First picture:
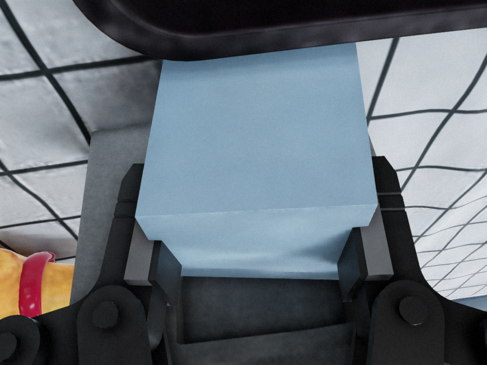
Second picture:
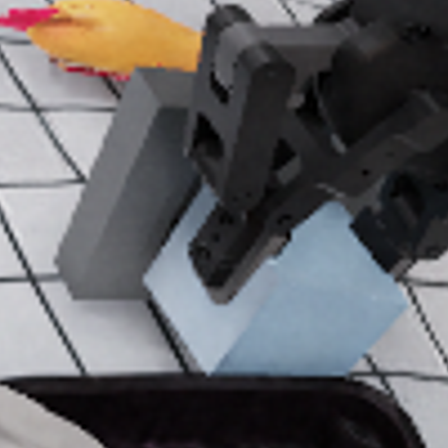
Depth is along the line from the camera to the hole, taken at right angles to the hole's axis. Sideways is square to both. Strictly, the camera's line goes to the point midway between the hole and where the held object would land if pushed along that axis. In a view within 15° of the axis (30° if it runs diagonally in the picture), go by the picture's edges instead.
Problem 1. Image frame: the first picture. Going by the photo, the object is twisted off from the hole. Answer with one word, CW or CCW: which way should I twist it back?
CCW

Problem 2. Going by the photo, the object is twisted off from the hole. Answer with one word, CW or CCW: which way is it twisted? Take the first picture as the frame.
CW

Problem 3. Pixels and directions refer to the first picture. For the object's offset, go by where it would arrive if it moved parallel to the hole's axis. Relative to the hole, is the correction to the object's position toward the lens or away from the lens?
Toward the lens

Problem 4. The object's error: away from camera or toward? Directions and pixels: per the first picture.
Away from the camera.

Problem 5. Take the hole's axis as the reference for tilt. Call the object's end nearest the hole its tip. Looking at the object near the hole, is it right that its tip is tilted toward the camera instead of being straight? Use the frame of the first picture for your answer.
No

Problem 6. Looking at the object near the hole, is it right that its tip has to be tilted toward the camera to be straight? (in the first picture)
Yes

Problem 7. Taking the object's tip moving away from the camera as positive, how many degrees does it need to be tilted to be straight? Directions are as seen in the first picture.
-4°
